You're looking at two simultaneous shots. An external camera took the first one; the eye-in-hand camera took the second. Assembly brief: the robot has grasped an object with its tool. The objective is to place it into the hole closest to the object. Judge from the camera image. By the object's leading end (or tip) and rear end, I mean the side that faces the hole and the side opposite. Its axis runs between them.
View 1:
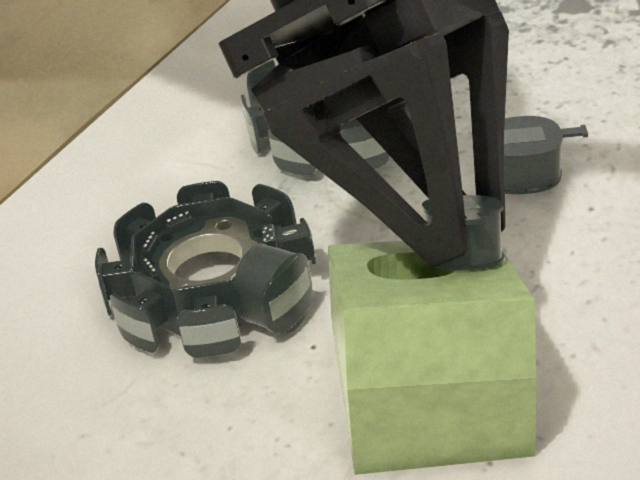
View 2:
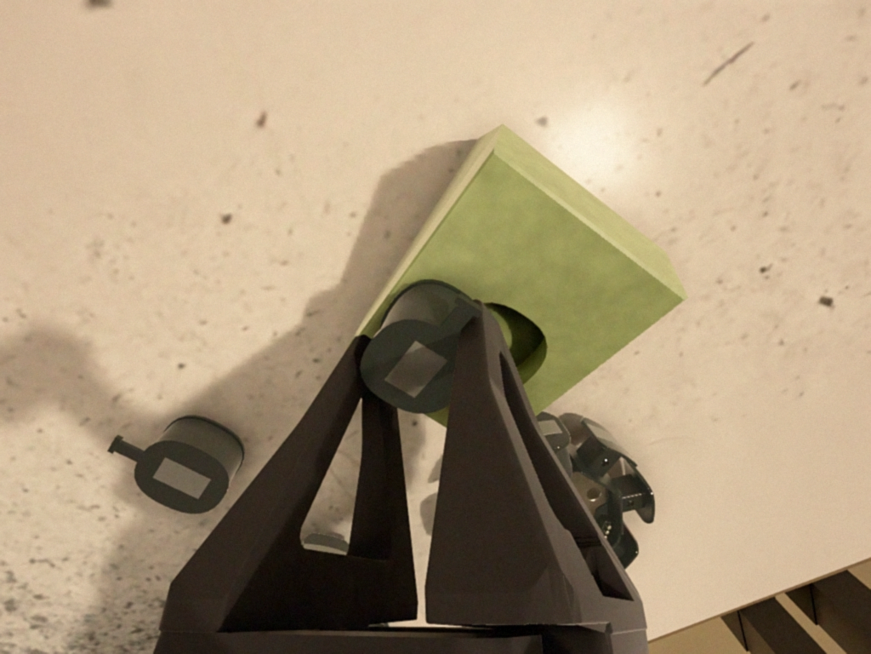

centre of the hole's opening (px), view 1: [412, 265]
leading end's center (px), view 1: [464, 259]
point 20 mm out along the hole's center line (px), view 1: [410, 211]
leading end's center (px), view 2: [431, 326]
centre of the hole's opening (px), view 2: [486, 354]
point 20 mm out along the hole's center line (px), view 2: [479, 398]
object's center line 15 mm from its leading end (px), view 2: [419, 358]
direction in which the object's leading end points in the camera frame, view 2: [0.21, -0.58, 0.79]
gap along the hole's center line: 0 mm
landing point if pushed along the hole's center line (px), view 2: [431, 325]
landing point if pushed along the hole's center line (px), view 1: [464, 260]
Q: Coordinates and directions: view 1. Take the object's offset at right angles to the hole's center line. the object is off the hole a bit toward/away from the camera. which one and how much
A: away, 5 mm
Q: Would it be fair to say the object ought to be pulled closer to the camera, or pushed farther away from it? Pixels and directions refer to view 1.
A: pulled
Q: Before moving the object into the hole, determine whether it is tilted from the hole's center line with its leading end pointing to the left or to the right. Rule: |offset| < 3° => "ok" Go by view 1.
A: ok
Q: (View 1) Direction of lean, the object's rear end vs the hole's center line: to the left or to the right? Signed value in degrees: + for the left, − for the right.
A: 0
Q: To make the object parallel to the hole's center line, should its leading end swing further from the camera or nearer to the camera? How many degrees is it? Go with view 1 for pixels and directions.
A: 2° further
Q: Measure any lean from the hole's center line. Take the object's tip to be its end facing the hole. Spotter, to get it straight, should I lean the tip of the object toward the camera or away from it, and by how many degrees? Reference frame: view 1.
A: Away from the camera, 2°
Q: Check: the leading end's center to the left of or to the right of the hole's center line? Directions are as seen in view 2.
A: left
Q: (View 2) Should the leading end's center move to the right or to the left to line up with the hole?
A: right
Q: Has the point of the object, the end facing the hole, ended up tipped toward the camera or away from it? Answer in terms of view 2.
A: Toward the camera
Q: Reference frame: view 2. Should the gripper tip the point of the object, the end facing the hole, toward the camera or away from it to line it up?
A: Away from it
